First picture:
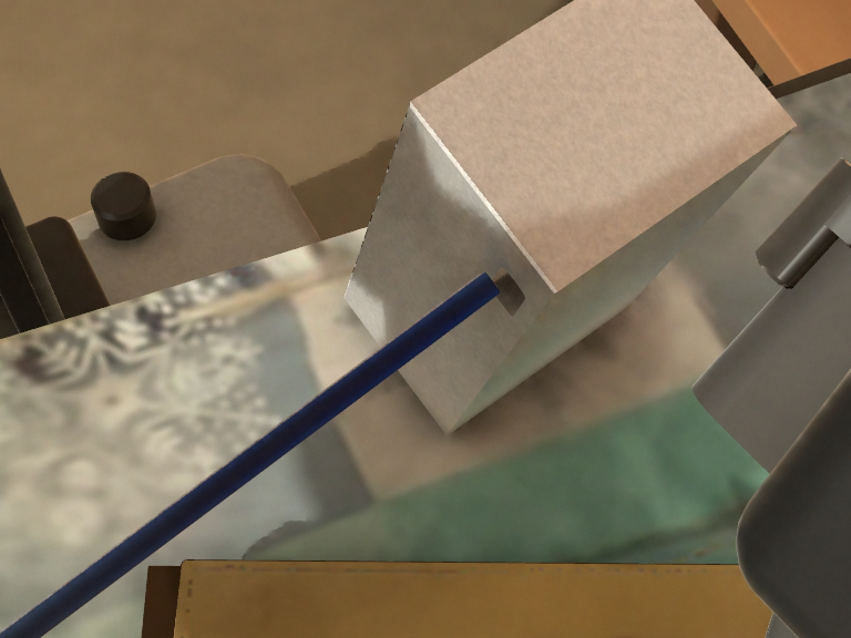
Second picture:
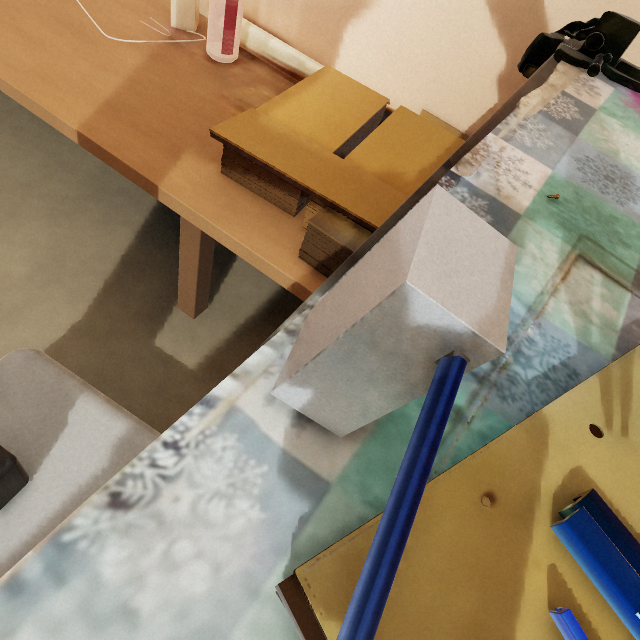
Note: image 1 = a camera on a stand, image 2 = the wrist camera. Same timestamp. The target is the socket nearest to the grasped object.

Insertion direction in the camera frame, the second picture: [0.33, -0.71, 0.63]
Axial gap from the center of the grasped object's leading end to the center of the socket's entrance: 3.1 mm
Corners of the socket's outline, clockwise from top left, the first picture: (501, 264), (527, 297), (512, 317), (488, 286)

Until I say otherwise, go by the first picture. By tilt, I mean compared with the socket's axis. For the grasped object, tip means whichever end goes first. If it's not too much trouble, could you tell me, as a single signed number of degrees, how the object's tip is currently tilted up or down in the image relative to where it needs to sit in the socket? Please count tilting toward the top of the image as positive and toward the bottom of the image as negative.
+2°
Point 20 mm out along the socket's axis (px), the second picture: (443, 409)
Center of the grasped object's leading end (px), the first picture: (490, 283)
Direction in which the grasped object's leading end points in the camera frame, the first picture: [0.80, -0.60, 0.09]

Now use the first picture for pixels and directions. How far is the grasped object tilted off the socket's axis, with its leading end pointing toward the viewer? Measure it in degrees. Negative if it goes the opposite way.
13
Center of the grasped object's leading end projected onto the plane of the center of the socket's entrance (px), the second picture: (455, 353)

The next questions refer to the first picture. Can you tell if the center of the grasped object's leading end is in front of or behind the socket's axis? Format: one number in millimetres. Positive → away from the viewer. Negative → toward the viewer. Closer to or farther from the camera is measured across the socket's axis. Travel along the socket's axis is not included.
-3.5

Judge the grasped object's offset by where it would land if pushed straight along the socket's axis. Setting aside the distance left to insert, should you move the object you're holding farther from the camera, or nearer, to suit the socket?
Farther
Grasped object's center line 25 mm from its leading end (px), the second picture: (430, 427)
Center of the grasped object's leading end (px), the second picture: (453, 360)
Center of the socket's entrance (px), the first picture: (507, 291)
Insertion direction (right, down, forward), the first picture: [0.79, -0.53, 0.31]

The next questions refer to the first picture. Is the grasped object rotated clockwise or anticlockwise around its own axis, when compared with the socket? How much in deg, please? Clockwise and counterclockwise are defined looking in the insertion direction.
11° clockwise

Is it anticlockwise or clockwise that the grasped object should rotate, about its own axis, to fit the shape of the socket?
Anticlockwise
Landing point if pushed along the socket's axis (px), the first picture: (503, 273)

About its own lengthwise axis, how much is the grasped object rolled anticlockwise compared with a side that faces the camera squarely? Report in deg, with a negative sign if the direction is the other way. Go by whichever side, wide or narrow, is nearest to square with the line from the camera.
-3
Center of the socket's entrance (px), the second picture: (452, 361)
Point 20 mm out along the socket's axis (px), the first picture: (416, 353)
